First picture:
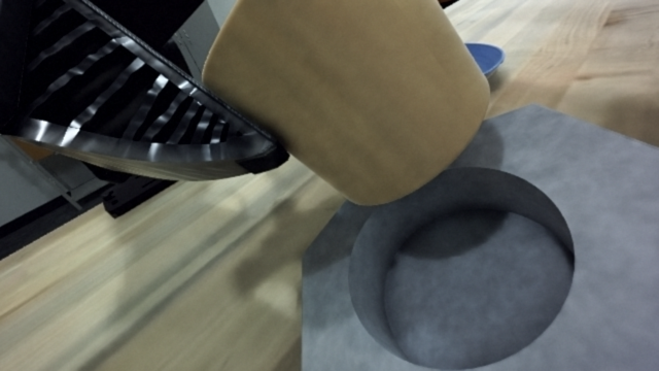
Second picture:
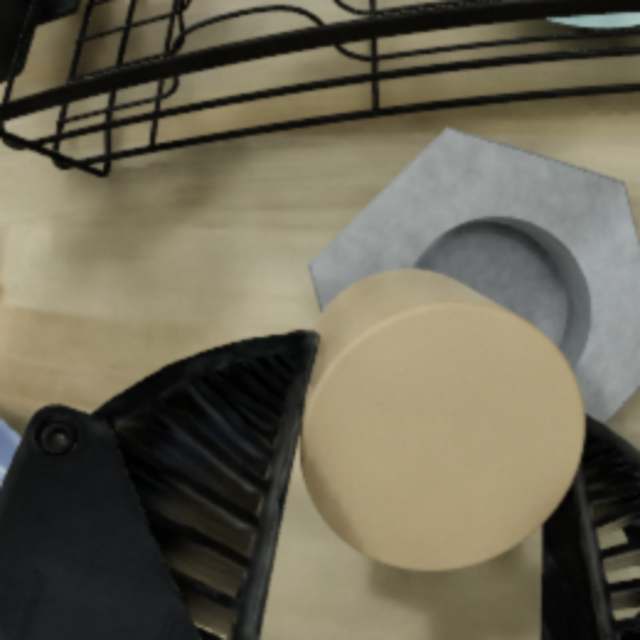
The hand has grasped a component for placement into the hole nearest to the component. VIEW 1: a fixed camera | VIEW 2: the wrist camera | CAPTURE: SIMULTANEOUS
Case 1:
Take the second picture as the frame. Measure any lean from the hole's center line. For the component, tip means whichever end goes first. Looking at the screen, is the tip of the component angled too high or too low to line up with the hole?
Too high
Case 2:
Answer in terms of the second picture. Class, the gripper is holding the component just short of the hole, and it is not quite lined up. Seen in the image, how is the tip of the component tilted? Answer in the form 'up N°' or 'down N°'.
up 5°
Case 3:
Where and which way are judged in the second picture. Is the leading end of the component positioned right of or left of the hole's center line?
left
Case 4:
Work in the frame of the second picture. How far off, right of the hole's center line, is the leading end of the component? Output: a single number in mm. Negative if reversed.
-30
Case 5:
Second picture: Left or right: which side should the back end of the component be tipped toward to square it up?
Left
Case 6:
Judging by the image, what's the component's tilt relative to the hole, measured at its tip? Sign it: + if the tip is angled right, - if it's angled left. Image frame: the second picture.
-4°
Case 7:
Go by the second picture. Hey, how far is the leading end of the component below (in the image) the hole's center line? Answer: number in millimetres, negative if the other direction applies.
14
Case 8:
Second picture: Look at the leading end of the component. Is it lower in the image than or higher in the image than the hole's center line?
lower
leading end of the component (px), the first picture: (401, 136)
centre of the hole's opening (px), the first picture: (432, 245)
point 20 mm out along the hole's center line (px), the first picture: (398, 206)
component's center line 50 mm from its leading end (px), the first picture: (290, 18)
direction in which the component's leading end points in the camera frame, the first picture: [0.72, 0.56, 0.41]
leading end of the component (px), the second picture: (405, 372)
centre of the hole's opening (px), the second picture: (498, 316)
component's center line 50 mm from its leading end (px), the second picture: (442, 436)
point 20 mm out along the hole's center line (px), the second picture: (514, 322)
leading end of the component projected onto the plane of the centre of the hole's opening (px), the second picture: (401, 361)
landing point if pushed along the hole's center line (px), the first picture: (425, 170)
